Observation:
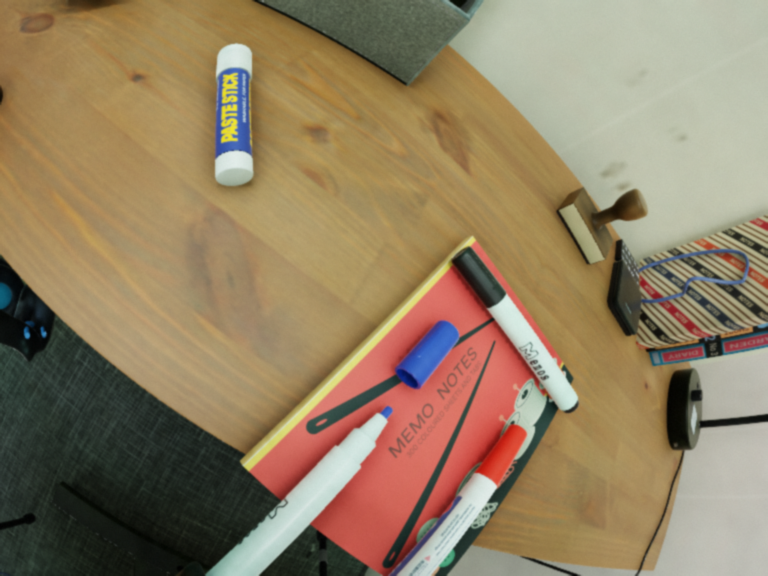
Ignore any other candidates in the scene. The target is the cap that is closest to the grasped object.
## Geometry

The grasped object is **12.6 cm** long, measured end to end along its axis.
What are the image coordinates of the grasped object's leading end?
[390, 407]

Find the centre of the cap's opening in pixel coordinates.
[407, 378]

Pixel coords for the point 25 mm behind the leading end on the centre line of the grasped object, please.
[354, 449]

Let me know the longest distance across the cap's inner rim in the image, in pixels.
26 px

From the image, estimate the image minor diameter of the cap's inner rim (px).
10 px

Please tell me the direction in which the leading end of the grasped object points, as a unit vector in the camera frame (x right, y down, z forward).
[0.62, -0.59, 0.51]

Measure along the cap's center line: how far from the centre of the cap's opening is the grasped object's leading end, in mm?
15.5 mm

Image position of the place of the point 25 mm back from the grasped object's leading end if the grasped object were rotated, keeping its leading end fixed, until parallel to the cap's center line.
[353, 448]

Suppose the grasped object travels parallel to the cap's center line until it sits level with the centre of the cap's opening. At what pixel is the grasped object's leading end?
[411, 383]

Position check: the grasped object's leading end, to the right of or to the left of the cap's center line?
right

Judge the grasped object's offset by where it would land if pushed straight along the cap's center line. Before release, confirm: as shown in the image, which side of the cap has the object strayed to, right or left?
Right

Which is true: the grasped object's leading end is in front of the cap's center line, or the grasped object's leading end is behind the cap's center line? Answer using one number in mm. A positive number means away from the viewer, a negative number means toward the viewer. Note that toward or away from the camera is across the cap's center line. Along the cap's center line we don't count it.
1.7

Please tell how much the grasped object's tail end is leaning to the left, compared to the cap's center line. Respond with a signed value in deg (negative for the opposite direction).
-1
